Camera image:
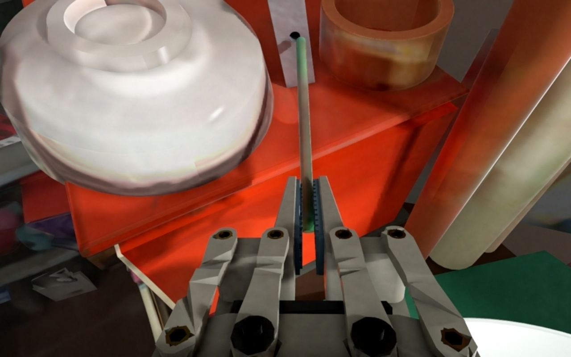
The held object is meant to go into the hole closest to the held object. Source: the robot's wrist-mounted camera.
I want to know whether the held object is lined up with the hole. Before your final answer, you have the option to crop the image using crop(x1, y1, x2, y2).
crop(260, 0, 360, 100)
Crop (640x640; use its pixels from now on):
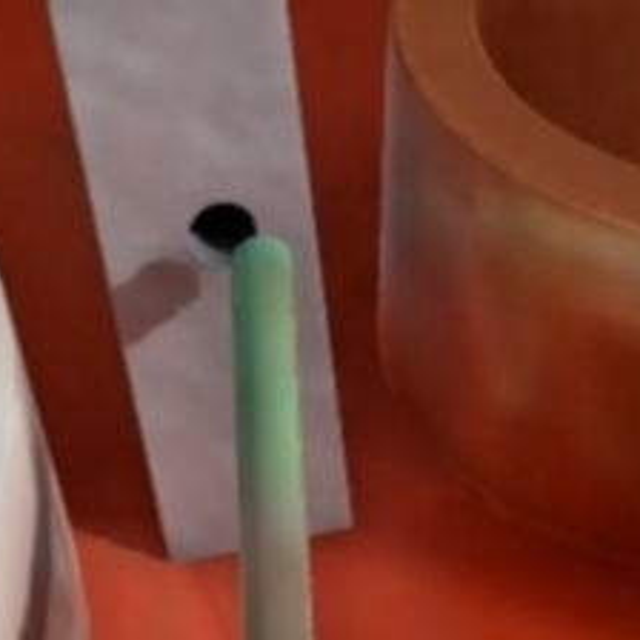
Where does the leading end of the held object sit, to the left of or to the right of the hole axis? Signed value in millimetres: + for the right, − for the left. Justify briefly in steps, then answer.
Leading end at [261, 259], hole at [222, 235]
Gap along the axis ≈ 6.6 mm
Pushed straight in, it lands at [253, 223]
Its miss has a component of 32.5 px to the right
Scale that way ≈ 9.46 px/mm
Offset = 32.5 / 9.46 = 3.4 mm
Answer: 3.4
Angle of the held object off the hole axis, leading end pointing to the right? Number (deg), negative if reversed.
8
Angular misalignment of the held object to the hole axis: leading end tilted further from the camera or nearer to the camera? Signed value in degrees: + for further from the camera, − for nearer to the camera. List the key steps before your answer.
Leading end at [261, 259]
30 mm back along its center line: [271, 491]
If it were straight, that would be at [303, 442]
The difference has a component of 44.2 px further from the camera
At about 8.16 px/mm, that's 44.2 / 8.16 = 5.4 mm
Its back end leans asin(5.4 / 30) = 10° that way, so its leading end points nearer to the camera
Answer: -10
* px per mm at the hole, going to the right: 9.4
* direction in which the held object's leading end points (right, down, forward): [-0.02, -0.92, 0.38]
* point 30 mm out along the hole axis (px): [260, 412]
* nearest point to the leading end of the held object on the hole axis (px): [230, 271]
